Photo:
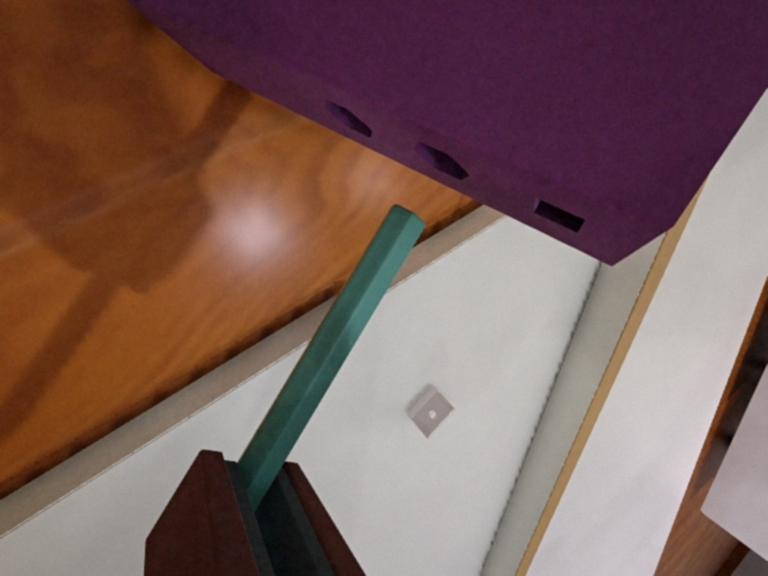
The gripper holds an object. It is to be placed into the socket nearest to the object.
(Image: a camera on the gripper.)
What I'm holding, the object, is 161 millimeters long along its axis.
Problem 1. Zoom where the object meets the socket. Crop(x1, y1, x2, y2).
crop(320, 80, 590, 350)
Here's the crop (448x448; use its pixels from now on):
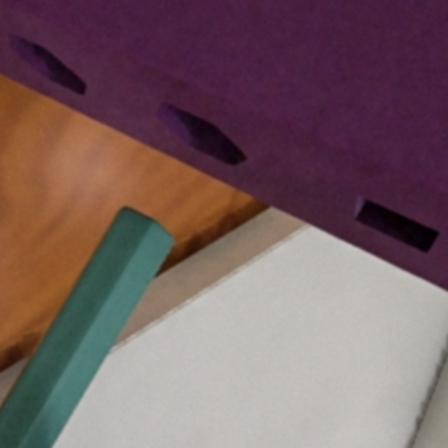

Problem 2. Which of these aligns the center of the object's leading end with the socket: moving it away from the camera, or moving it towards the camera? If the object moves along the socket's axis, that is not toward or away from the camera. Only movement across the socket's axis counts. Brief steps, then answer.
Leading end at (147, 223), socket at (200, 135)
Gap along the axis ≈ 11.7 mm
Pushed straight in, it lands at (195, 141)
Its miss has a component of 6.5 px away from the camera
Scale that way ≈ 2.21 px/mm
Offset = 6.5 / 2.21 = 2.9 mm
Answer: Towards

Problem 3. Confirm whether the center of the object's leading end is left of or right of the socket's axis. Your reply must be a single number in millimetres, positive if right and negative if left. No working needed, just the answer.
-0.1

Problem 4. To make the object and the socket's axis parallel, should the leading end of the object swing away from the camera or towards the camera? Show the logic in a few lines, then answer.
If it were straight, the object would be seen about 84° from end-on
It's seen about 77° from end-on
Its tail end leans 84 - 77 = 7° towards the camera, so its leading end points away from the camera
Answer: Towards

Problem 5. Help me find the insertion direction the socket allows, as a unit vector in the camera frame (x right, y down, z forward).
[0.51, -0.85, -0.10]

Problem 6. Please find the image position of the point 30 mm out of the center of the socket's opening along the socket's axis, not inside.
(73, 351)

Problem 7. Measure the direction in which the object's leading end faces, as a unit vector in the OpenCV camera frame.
[0.51, -0.86, 0.03]
